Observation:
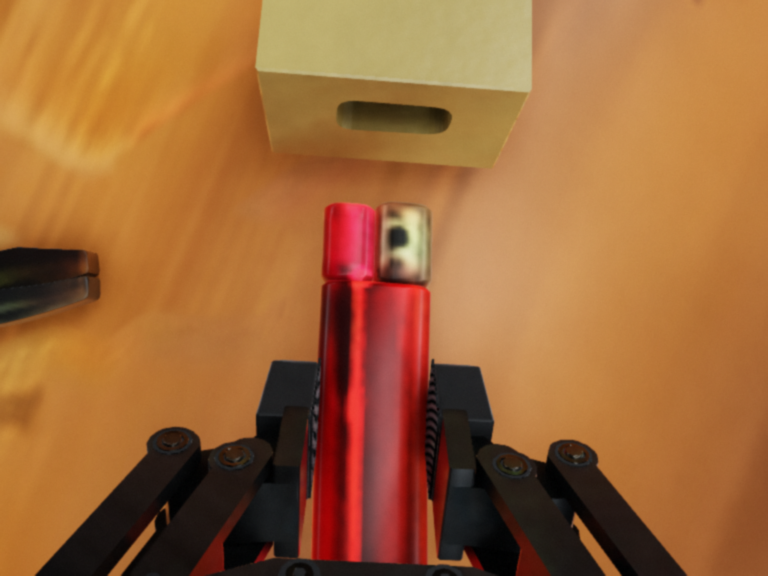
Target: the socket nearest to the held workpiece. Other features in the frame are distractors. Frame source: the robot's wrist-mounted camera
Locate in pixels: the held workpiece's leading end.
(378, 205)
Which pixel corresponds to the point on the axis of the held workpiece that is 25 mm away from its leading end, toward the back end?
(374, 331)
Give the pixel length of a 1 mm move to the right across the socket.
5.0
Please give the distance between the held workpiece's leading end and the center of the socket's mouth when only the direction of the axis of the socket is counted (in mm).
17.8
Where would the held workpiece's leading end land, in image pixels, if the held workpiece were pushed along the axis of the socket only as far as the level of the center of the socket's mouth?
(383, 123)
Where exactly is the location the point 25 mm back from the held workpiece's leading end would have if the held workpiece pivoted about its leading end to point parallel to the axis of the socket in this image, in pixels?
(371, 329)
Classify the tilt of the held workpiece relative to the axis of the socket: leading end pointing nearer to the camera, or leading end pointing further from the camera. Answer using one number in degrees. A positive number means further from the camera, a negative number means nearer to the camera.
-4.9
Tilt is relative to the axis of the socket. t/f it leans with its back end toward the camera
false
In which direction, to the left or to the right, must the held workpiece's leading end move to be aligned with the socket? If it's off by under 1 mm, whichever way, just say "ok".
Right
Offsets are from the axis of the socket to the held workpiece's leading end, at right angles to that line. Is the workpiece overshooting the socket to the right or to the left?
left
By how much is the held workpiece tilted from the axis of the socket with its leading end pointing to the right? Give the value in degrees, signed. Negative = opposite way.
-1.3
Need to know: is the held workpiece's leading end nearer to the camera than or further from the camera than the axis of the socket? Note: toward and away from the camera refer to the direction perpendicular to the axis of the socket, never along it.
Further
